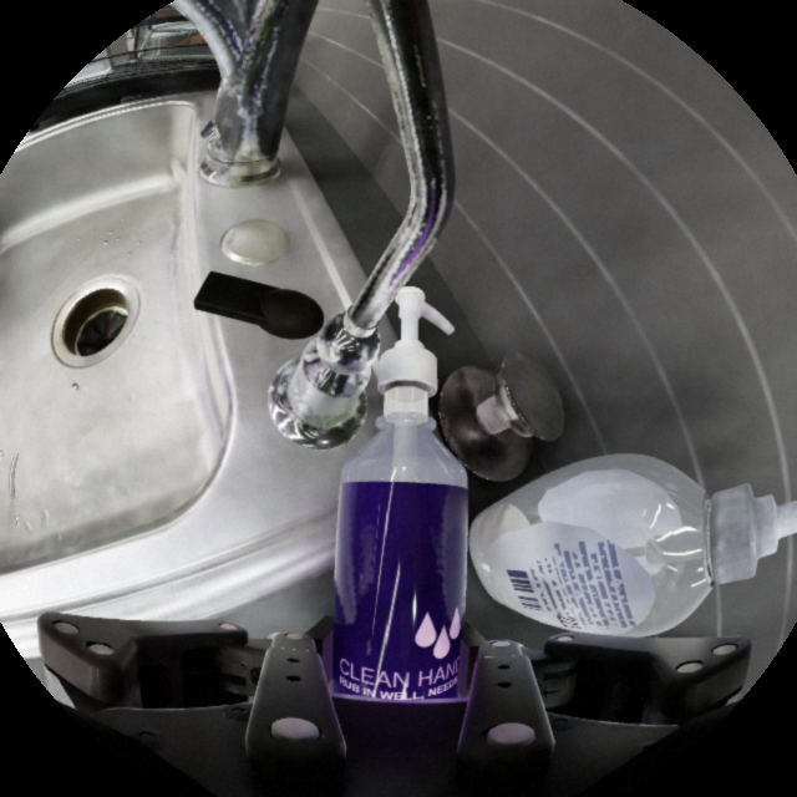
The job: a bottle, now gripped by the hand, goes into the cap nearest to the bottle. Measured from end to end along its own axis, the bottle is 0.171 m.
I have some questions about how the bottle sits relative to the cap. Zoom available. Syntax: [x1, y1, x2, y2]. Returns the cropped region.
[300, 360, 530, 590]
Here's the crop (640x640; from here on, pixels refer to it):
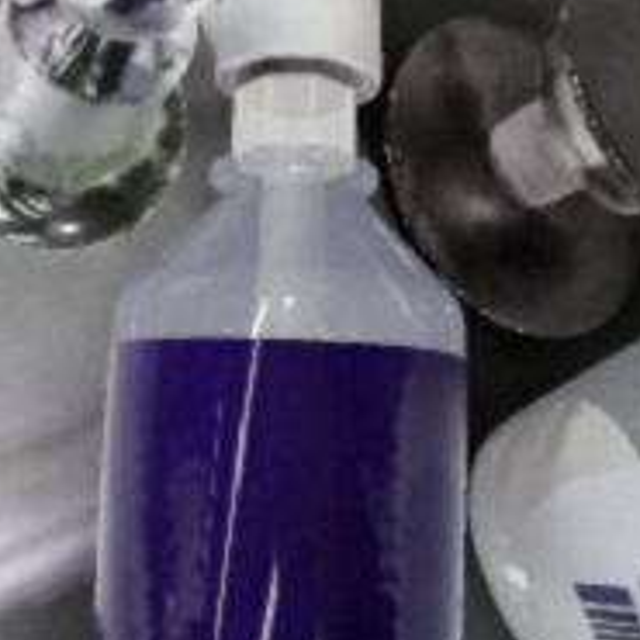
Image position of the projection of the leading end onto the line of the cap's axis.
x=297, y=93
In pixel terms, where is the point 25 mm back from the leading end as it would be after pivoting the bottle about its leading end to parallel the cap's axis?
x=289, y=265
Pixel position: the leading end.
x=296, y=99
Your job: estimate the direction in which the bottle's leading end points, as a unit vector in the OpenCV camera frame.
[0.04, -0.92, 0.39]
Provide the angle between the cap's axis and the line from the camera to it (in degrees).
67
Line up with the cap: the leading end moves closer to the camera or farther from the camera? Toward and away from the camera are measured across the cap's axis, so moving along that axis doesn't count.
closer
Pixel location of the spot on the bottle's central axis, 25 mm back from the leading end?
x=290, y=265
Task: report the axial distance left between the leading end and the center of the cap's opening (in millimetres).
1.2
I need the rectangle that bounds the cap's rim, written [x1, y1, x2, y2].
[229, 56, 366, 111]
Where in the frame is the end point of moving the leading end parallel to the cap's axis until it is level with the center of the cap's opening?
x=296, y=91
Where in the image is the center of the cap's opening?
x=297, y=85
